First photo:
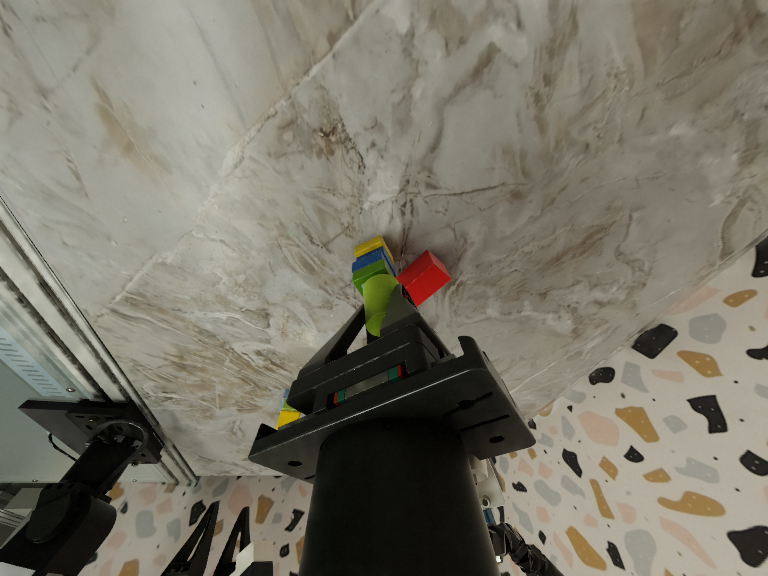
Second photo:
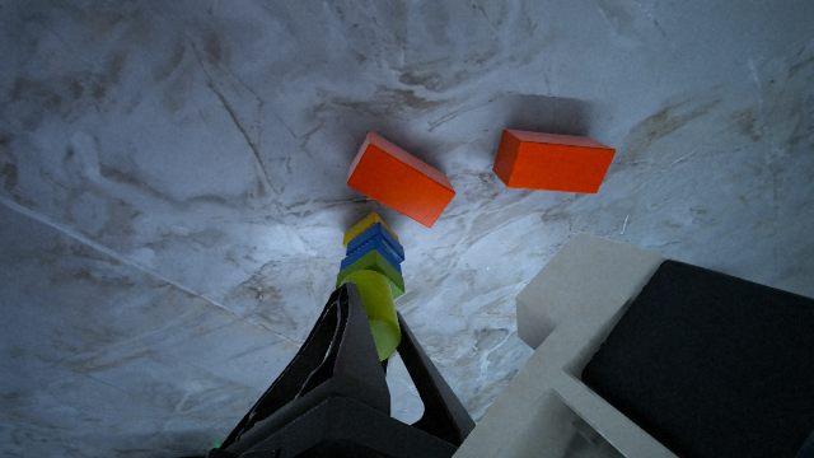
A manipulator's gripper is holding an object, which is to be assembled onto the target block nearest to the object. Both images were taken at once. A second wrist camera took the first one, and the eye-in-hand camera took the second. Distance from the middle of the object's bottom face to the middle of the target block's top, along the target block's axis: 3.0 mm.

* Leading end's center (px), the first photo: (381,287)
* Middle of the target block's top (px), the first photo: (375,287)
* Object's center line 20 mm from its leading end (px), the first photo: (384,306)
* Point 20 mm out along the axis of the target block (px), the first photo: (376,304)
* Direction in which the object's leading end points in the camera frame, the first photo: [-0.12, -0.68, 0.72]
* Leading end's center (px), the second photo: (364,290)
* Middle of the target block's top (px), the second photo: (370,291)
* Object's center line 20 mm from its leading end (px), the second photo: (367,315)
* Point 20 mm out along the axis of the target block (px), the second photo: (370,318)
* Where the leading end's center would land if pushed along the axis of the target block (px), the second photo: (364,287)
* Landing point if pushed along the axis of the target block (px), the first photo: (380,285)

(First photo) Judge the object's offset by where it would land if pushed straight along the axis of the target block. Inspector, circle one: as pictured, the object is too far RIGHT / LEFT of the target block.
Right

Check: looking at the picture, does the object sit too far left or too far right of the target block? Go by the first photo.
Too far right

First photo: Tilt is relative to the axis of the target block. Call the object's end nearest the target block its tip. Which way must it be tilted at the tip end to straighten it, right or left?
right

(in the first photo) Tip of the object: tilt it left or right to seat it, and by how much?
Right by 3°

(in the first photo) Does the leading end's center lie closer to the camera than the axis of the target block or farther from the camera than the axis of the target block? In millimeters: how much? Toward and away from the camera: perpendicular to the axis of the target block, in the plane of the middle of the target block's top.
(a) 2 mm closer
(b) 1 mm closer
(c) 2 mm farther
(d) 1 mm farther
a

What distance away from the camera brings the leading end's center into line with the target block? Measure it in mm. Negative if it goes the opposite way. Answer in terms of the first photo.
2

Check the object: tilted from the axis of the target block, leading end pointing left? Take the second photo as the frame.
Yes

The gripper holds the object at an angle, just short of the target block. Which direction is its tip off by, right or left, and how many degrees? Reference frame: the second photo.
Left, 5 degrees
